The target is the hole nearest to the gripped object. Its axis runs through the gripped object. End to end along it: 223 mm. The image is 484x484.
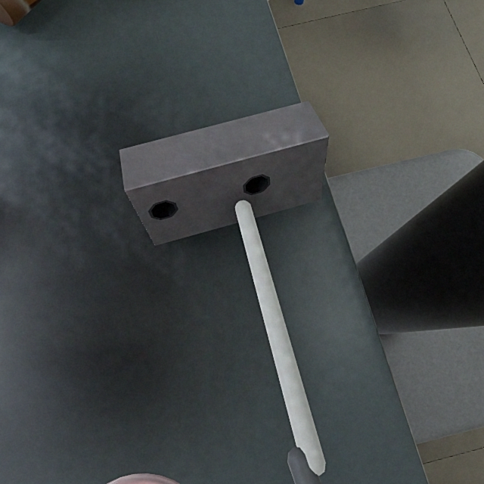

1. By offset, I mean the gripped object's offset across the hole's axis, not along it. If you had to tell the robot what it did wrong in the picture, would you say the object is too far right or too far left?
I'd say it's too far left.

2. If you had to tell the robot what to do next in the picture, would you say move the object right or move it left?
I'd say move it right.

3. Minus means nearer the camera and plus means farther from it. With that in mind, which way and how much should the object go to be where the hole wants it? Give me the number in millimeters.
-2.9 mm
